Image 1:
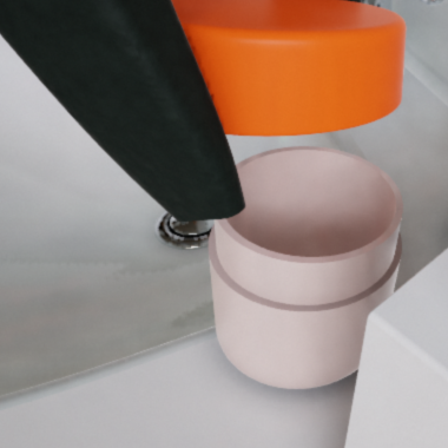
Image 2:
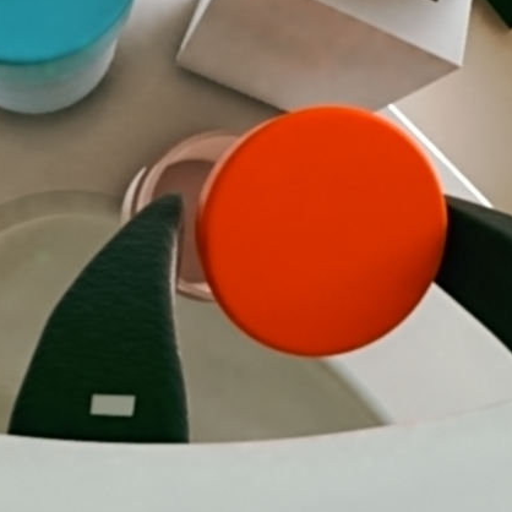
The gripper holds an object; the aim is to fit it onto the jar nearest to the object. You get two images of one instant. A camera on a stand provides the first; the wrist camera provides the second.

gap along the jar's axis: 34.8 mm
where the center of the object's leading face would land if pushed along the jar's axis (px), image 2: [265, 231]
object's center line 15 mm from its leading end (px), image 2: [328, 234]
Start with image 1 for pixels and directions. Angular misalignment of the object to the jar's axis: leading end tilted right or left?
right
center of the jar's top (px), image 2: [229, 214]
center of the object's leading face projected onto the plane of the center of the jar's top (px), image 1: [274, 212]
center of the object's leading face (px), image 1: [276, 91]
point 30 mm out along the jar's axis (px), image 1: [318, 98]
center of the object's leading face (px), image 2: [311, 226]
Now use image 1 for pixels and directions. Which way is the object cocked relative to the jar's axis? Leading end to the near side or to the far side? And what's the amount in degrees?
near side, 11°
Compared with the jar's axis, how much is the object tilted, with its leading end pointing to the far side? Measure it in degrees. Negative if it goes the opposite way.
-11
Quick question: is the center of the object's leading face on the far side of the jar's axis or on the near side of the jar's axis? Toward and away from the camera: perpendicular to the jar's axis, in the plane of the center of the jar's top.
near side
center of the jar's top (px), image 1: [312, 196]
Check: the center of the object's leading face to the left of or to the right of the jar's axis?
left
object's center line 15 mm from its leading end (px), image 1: [272, 20]
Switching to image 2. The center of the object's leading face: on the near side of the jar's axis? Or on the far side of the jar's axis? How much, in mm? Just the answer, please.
far side, 10.0 mm
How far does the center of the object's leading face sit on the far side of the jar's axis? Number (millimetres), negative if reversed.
+10.0
